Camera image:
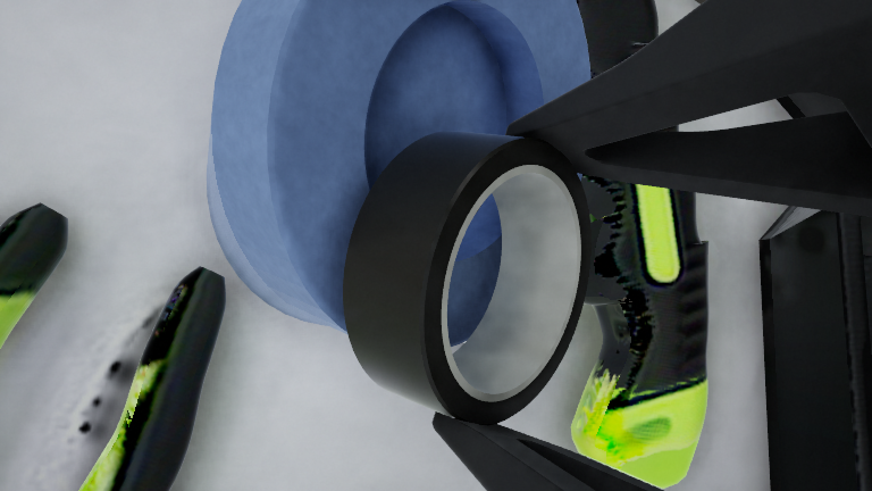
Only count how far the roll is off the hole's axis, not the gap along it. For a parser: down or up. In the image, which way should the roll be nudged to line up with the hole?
up
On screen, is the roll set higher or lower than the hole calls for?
lower
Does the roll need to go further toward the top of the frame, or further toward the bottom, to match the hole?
Further toward the top
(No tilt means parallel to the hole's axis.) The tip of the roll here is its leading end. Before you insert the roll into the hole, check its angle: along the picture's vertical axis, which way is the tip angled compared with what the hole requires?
Down
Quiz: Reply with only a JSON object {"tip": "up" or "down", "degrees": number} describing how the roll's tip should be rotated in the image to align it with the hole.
{"tip": "up", "degrees": 2}
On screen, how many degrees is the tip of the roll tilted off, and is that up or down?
2°, down
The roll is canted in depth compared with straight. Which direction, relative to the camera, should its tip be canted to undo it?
Away from the camera
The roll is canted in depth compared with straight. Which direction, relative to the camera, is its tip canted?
Toward the camera
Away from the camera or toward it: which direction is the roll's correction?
Away from the camera.
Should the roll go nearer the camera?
No
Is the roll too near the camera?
Yes
